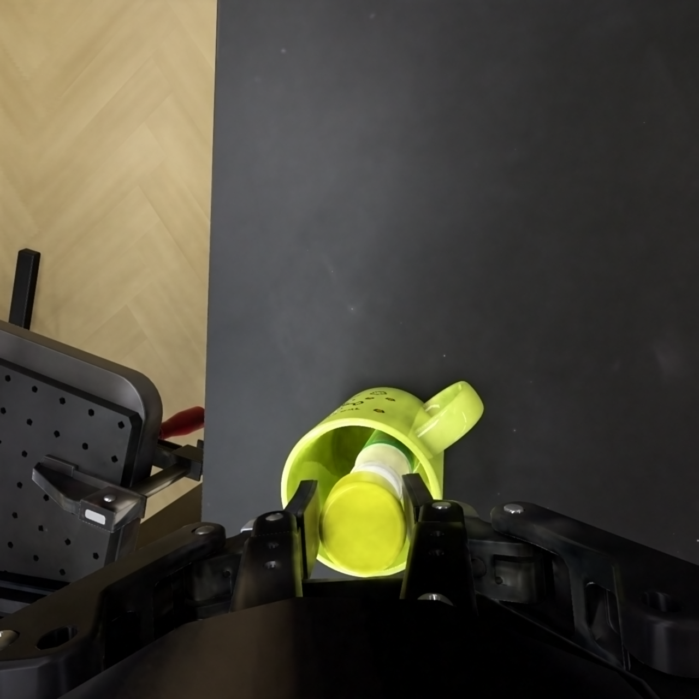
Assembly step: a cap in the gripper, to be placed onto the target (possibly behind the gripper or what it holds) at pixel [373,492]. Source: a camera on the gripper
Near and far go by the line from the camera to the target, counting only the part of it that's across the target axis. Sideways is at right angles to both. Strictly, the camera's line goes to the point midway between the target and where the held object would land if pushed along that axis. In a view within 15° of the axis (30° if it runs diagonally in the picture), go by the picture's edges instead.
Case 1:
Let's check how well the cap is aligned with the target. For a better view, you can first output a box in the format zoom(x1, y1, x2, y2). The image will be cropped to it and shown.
zoom(250, 430, 420, 600)
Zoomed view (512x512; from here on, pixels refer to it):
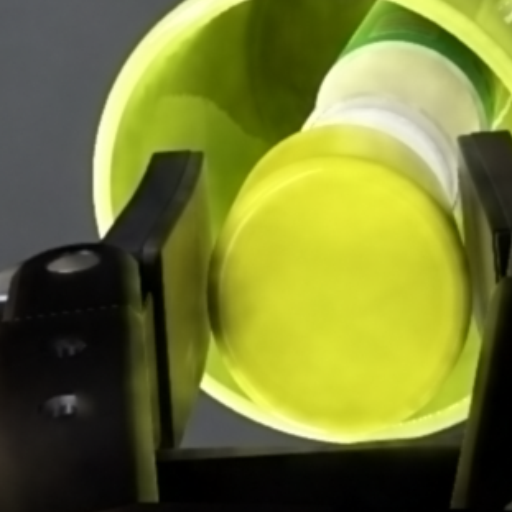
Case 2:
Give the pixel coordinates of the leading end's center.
(343, 239)
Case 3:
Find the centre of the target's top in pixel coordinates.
(370, 189)
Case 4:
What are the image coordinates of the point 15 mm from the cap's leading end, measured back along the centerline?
(341, 266)
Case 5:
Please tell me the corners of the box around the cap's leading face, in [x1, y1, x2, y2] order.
[231, 124, 456, 359]
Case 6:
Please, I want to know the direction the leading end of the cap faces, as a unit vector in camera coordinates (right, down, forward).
[0.05, 0.16, 0.99]
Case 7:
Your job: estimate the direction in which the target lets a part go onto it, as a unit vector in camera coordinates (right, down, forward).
[0.25, -0.10, 0.96]
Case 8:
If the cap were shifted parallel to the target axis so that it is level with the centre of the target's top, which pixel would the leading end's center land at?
(371, 177)
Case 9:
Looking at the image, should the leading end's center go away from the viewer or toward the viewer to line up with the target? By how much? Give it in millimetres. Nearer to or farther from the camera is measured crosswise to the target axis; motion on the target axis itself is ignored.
2 mm away
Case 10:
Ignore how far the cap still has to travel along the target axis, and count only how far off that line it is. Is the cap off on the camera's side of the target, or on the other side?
the camera's side
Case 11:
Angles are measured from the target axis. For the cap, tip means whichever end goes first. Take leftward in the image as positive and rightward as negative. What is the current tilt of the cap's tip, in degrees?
4°
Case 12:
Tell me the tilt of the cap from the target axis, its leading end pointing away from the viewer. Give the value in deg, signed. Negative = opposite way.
18
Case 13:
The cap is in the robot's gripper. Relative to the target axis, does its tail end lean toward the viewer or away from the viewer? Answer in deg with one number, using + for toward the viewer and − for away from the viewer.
18
